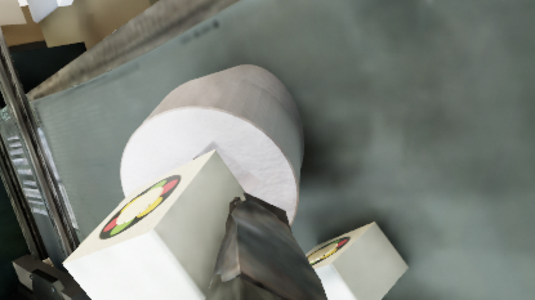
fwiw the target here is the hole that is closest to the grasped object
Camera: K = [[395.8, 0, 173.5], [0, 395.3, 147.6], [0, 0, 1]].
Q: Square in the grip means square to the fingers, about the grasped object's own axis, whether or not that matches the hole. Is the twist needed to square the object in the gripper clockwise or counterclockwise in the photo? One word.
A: counterclockwise
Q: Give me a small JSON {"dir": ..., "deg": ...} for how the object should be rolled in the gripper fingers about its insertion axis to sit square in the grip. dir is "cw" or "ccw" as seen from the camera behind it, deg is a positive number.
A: {"dir": "ccw", "deg": 11}
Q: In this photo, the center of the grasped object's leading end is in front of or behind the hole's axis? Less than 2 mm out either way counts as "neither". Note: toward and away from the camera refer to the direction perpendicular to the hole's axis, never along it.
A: in front
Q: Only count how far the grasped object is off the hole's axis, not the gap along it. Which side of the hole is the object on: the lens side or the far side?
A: the lens side
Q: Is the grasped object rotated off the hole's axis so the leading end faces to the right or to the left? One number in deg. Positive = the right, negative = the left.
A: 9
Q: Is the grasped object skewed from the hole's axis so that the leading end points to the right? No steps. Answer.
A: yes
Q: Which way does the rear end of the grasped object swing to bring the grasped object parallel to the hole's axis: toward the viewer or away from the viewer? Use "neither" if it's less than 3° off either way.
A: toward
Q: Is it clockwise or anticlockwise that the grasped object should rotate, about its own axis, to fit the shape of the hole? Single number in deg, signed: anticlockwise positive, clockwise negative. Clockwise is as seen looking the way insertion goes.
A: 13
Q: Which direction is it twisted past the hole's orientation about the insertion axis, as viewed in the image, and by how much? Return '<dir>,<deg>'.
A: clockwise,13
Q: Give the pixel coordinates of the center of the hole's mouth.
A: (203, 191)
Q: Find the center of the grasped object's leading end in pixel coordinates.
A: (191, 197)
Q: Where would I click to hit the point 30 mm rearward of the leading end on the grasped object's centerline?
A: (141, 263)
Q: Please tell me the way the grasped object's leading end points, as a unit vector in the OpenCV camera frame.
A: [0.46, -0.47, 0.75]
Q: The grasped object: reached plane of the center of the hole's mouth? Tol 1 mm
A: no
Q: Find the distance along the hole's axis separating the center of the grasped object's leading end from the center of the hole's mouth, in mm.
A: 33.4 mm
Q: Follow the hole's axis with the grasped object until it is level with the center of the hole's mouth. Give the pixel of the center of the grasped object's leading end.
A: (213, 149)
